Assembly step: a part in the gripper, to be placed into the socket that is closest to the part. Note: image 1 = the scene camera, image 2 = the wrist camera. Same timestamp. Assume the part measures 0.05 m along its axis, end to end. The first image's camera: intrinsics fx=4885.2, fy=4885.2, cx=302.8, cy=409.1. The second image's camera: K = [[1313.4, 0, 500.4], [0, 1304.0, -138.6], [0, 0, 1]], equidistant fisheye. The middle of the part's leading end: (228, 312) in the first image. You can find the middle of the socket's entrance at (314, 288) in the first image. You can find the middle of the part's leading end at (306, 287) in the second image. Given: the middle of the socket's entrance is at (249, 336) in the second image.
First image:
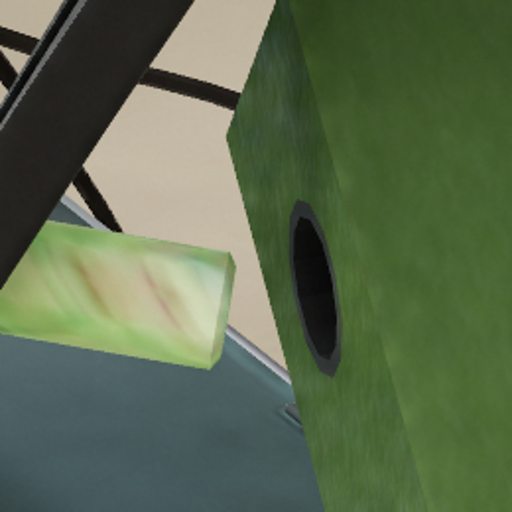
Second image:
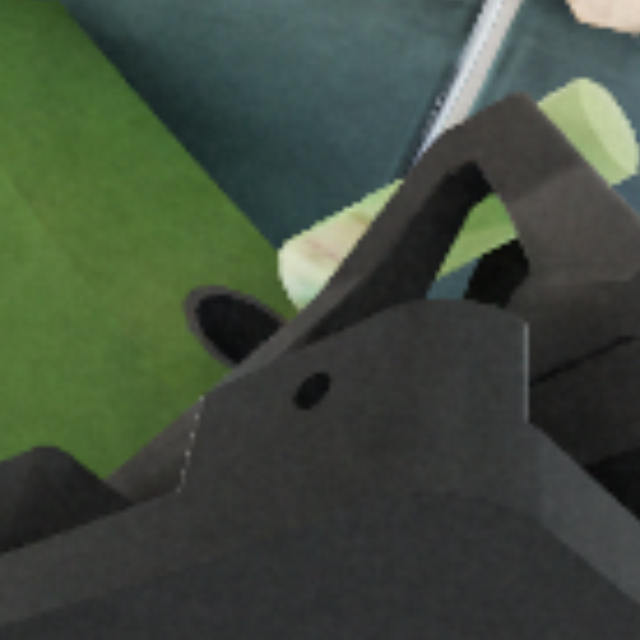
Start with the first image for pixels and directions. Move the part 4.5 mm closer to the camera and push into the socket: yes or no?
No. Tilt the part's tail end 19.8° down in the image and 14.3° closer to the camera, pivoting on its leading end. Then make that move, and push it straight in.
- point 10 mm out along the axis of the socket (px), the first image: (231, 302)
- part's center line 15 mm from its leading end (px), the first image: (100, 290)
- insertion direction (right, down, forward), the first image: [0.96, -0.17, 0.24]
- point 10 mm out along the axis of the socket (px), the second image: (285, 284)
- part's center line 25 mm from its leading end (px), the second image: (453, 210)
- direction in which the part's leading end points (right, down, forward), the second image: [-0.82, 0.53, 0.22]
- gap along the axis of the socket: 9.6 mm
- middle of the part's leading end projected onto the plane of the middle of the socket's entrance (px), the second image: (273, 335)
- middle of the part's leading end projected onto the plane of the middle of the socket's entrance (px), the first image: (307, 298)
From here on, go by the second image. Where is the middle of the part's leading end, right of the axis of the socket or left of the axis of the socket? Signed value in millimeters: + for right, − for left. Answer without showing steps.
2.6
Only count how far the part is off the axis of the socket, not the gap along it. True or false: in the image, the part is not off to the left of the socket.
True
